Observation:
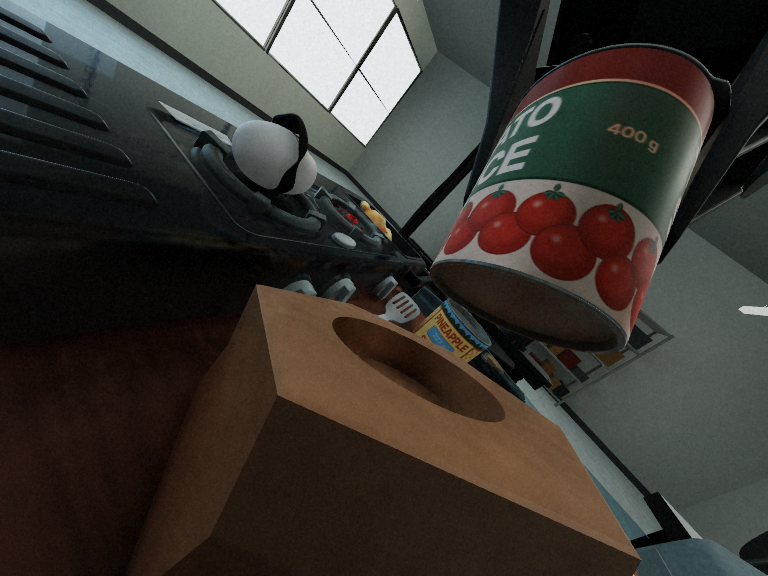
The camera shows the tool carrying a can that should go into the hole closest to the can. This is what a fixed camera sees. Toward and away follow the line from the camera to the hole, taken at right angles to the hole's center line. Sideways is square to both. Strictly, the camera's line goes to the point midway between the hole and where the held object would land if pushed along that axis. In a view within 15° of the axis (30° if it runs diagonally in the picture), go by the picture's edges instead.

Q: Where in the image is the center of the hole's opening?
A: [415, 358]
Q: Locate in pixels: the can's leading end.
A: [508, 309]
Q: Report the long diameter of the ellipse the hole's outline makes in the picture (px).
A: 197 px
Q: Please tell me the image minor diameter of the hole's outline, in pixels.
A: 46 px
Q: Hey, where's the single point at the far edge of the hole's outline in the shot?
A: [428, 348]
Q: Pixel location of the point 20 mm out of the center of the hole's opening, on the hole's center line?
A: [438, 310]
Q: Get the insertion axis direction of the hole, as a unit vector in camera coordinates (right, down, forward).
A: [-0.44, 0.90, 0.04]
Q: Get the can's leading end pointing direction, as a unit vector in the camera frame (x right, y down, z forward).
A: [-0.49, 0.86, -0.15]
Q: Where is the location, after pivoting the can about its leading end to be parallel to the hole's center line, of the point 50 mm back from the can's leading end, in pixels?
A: [572, 185]
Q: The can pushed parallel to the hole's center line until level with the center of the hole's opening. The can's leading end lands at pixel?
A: [469, 385]
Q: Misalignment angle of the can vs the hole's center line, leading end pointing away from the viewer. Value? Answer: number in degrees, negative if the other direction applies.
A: -11
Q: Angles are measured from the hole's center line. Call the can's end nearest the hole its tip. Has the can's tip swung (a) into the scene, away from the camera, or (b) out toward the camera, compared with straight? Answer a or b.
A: b
